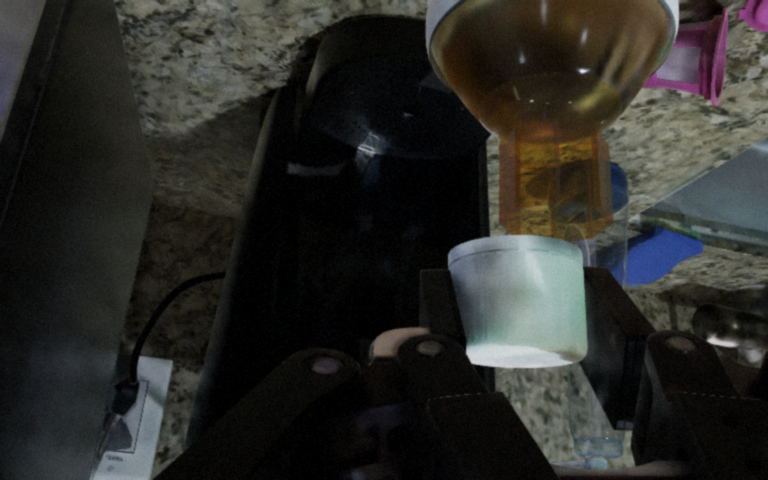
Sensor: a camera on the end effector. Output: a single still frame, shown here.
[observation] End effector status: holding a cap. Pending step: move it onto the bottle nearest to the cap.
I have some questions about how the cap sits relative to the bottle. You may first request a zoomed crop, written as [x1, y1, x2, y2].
[370, 130, 690, 450]
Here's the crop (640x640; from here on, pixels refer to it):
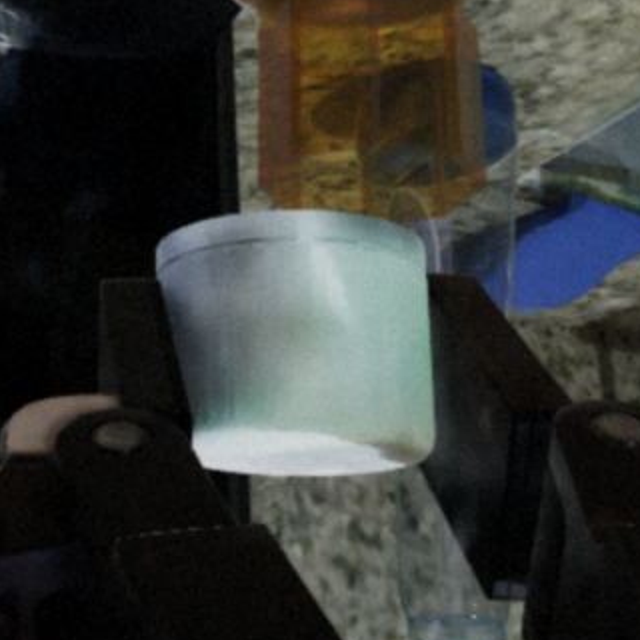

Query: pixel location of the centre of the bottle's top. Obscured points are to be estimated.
(370, 187)

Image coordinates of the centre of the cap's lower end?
(287, 251)

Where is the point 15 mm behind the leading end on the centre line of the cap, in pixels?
(289, 373)

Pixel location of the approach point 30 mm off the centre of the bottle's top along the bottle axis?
(377, 431)

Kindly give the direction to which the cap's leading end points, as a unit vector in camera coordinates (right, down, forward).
[0.05, -0.94, 0.33]

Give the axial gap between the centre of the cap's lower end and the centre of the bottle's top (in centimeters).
0.8

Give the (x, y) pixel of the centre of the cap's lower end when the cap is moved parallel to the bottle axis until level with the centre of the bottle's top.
(287, 188)

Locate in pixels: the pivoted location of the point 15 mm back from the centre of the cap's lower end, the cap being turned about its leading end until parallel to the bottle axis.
(287, 372)

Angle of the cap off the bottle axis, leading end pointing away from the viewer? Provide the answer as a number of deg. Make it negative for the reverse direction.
-2.9

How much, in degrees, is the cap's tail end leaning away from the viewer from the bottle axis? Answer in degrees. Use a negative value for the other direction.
2.9

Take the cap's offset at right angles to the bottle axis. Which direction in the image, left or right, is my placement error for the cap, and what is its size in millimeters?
Left, 10 mm

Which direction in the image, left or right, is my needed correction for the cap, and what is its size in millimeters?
Right, 10 mm
